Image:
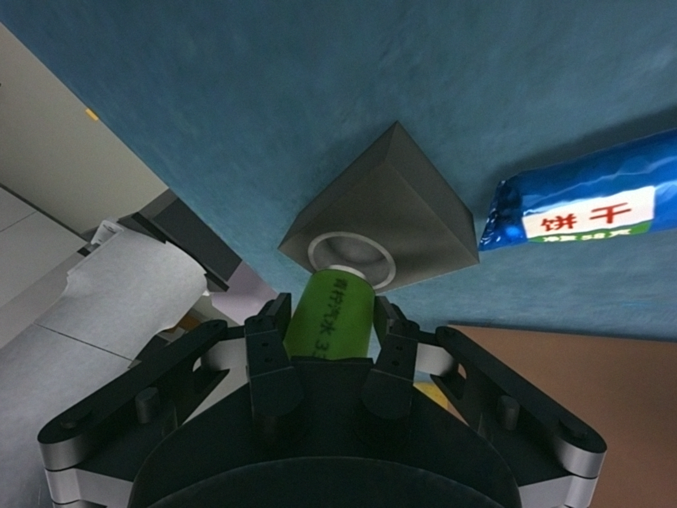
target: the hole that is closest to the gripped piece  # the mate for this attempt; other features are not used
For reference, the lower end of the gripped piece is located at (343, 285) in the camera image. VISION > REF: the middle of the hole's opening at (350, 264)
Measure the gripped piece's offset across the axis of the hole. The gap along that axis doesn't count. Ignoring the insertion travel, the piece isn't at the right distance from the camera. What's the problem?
It's too far from the camera.

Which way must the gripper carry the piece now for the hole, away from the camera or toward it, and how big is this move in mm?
Toward the camera, 21 mm.

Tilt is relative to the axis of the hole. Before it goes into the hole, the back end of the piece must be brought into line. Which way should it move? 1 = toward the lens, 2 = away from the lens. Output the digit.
2

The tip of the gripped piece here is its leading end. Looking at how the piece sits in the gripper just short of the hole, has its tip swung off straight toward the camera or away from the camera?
Its tip has swung 4.6° away from the camera.

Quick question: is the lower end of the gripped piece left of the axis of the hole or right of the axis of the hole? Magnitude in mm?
0 mm
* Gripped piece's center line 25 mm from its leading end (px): (335, 312)
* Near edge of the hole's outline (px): (358, 238)
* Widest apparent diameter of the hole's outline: 79 px
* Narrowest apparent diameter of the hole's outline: 47 px
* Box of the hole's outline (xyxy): [312, 236, 389, 287]
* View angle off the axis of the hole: 53.7 degrees
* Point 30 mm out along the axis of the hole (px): (339, 299)
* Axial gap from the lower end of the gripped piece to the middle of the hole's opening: 6 mm
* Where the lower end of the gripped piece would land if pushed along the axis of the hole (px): (345, 279)
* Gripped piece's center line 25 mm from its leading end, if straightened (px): (334, 313)
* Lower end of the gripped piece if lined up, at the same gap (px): (347, 271)
